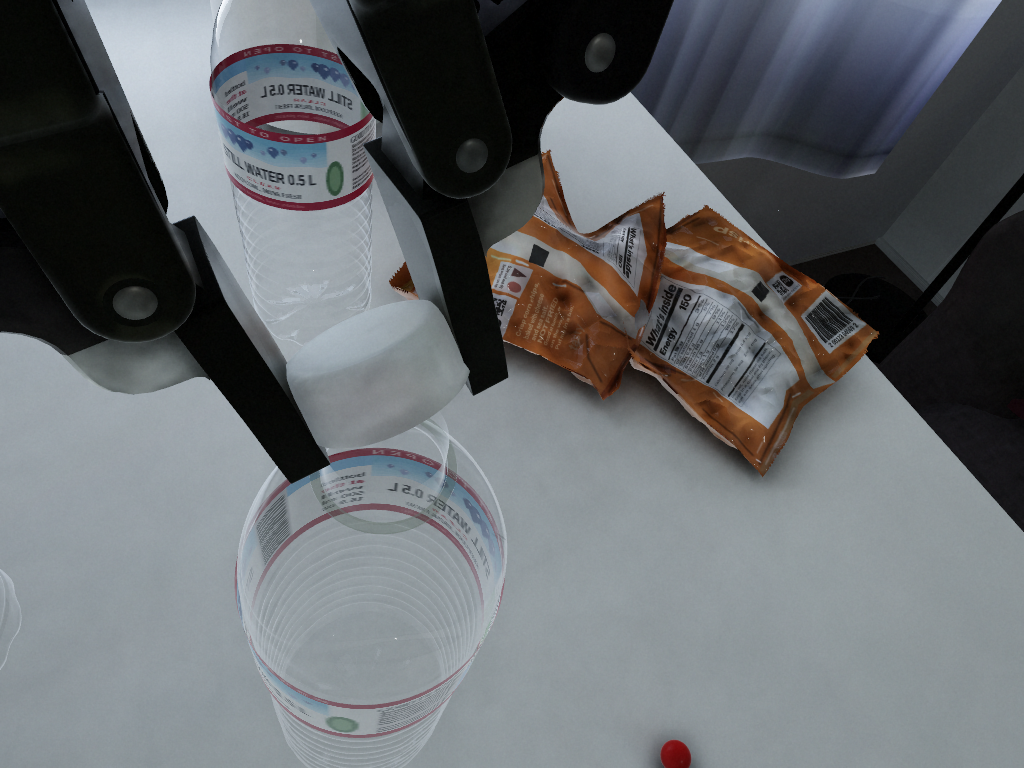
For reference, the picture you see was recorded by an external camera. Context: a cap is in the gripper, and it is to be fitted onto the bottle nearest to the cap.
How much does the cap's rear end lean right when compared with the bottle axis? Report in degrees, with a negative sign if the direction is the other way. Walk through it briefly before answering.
Lower end at (390, 398)
10 mm back along its center line: (364, 345)
If it were straight, that would be at (393, 360)
The difference has a component of 30.0 px left
At about 6.56 px/mm, that's 30.0 / 6.56 = 4.6 mm
Its rear end leans asin(4.6 / 10) = 27° that way, so its lower end points right
Final answer: -27
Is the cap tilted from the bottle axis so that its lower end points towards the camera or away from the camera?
towards
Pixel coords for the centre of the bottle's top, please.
(386, 436)
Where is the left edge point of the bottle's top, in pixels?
(321, 432)
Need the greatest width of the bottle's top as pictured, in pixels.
128
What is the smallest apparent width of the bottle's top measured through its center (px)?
107
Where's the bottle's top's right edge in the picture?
(449, 440)
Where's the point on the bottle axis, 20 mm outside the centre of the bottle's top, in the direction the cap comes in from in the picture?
(391, 369)
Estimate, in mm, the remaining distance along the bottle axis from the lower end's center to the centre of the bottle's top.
12.1 mm
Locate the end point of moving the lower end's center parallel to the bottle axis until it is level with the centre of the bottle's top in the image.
(387, 436)
